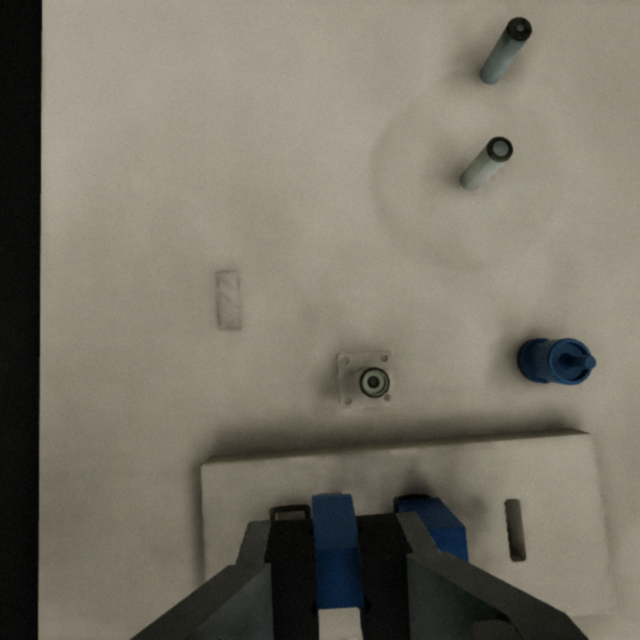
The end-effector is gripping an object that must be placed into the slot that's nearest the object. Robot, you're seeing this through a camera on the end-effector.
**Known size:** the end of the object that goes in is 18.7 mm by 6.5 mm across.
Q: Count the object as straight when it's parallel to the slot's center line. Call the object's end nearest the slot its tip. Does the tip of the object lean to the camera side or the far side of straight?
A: It leans to the far side, by 9°.

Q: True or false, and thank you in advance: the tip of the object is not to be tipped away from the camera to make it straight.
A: True

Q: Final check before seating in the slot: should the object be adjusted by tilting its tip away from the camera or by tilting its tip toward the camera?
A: It should be adjusted by tilting its tip 9° toward the camera.

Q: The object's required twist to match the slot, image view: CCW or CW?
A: CCW

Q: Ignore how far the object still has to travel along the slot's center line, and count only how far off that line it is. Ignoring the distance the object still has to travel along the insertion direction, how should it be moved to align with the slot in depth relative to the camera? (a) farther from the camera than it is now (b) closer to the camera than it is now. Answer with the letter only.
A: a

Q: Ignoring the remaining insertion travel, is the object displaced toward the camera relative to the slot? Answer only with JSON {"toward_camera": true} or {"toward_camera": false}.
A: {"toward_camera": true}

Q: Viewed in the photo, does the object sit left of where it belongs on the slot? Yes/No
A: No

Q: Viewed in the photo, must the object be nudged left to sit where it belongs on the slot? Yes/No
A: Yes
